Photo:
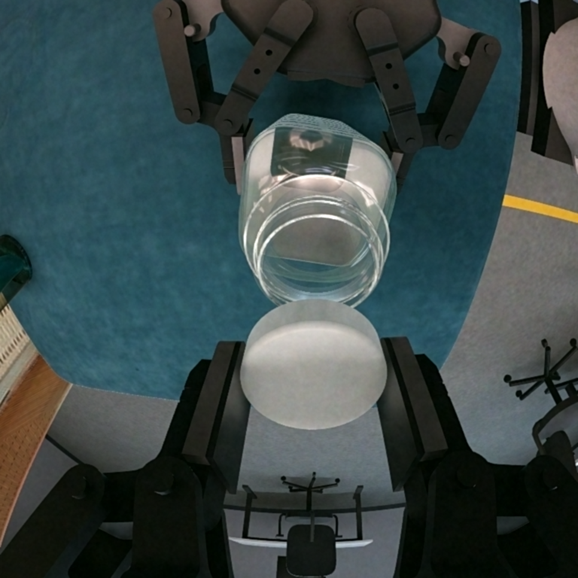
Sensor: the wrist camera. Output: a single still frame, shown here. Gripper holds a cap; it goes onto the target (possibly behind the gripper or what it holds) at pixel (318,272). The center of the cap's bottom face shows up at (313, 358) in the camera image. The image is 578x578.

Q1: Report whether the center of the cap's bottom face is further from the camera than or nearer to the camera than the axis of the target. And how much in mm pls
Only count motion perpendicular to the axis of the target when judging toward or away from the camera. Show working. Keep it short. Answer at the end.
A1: Leading end at (313, 358), target at (318, 272)
Gap along the axis ≈ 8.7 mm
Pushed straight on, it lands at (313, 336)
Its miss has a component of 64.1 px further from the camera
Scale that way ≈ 2.72 px/mm
Offset = 64.1 / 2.72 = 23.6 mm
=> Further, 23.6 mm

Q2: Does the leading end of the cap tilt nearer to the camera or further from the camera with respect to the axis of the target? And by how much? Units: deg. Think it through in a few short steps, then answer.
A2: If it were straight, the cap would be seen about 50° from end-on
It's seen about 39° from end-on
Its back end leans 50 - 39 = 11° nearer to the camera, so its leading end points further from the camera
=> Further, 11 degrees

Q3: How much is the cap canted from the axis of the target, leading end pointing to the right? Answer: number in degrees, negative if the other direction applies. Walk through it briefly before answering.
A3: Leading end at (313, 358)
10 mm back along its center line: (313, 382)
If it were straight, that would be at (313, 386)
The difference has a component of 0.5 px to the right
At about 3.81 px/mm, that's 0.5 / 3.81 = 0.1 mm
Its back end leans asin(0.1 / 10) = 1° that way, so its leading end points to the left
=> -1

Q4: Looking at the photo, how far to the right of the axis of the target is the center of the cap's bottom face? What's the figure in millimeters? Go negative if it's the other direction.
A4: -2.1

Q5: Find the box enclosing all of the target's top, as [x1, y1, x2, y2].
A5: [257, 214, 380, 318]

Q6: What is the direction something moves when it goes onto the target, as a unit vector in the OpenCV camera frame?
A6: [0.05, -0.59, 0.80]

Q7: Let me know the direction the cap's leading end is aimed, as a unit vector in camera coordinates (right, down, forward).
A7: [0.05, -0.43, 0.90]
